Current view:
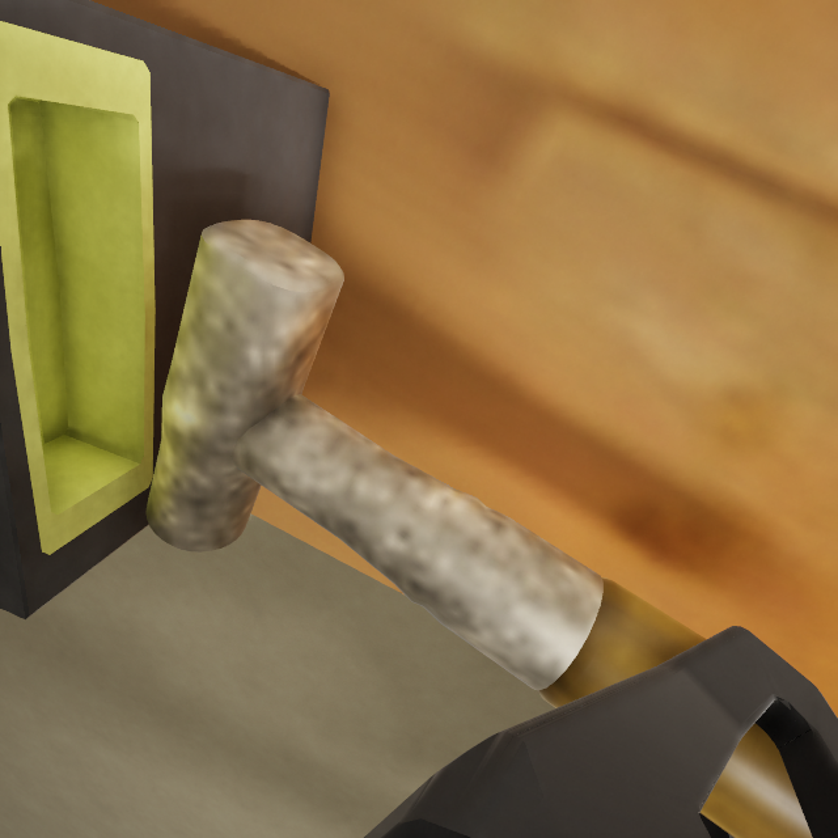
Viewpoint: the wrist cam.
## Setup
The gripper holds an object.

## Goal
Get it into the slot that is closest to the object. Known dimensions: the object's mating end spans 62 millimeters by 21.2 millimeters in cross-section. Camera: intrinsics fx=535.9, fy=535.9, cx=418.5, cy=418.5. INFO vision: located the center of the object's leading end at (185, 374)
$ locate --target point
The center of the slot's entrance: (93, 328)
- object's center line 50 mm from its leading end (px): (412, 527)
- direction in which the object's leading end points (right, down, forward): [-0.84, -0.54, 0.11]
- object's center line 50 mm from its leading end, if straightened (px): (441, 464)
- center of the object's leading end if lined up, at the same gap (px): (142, 345)
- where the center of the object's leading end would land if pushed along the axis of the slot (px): (142, 359)
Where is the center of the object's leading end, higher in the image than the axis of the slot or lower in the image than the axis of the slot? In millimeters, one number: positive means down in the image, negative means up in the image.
+2.4
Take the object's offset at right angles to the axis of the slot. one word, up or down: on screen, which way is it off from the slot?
down
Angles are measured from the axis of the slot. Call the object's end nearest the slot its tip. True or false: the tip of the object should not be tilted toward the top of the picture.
True
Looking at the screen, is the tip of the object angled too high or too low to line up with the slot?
Too high
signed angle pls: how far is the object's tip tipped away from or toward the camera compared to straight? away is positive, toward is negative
-3°
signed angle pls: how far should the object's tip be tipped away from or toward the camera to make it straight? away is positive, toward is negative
+3°
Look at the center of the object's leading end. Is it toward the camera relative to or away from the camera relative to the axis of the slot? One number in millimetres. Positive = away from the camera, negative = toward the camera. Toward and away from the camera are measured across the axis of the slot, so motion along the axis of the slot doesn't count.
+13.6
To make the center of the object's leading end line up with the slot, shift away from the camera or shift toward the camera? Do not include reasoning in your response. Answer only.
toward
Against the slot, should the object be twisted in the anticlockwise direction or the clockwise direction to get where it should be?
clockwise
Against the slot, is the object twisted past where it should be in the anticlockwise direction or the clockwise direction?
anticlockwise
